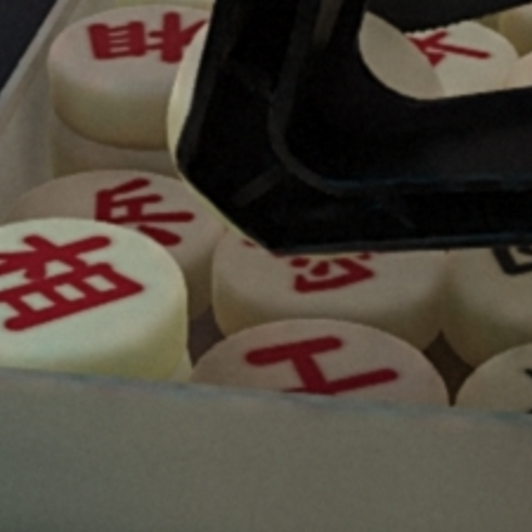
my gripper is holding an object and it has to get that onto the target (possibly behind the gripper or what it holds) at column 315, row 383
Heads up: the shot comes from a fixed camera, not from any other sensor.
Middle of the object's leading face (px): (297, 154)
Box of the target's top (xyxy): [186, 312, 447, 462]
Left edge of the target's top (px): (184, 379)
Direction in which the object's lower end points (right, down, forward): [-0.22, 0.46, 0.86]
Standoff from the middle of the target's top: 19.4 mm
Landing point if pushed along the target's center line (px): (293, 322)

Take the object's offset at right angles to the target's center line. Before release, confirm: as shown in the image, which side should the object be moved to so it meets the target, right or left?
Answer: Right

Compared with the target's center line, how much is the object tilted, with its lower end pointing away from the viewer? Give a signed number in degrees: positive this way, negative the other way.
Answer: 23

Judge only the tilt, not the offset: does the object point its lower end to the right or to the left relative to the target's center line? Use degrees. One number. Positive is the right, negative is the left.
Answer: -14

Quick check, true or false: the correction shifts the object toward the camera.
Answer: True

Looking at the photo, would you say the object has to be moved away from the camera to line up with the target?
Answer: No
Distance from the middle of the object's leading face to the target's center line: 11.1 mm
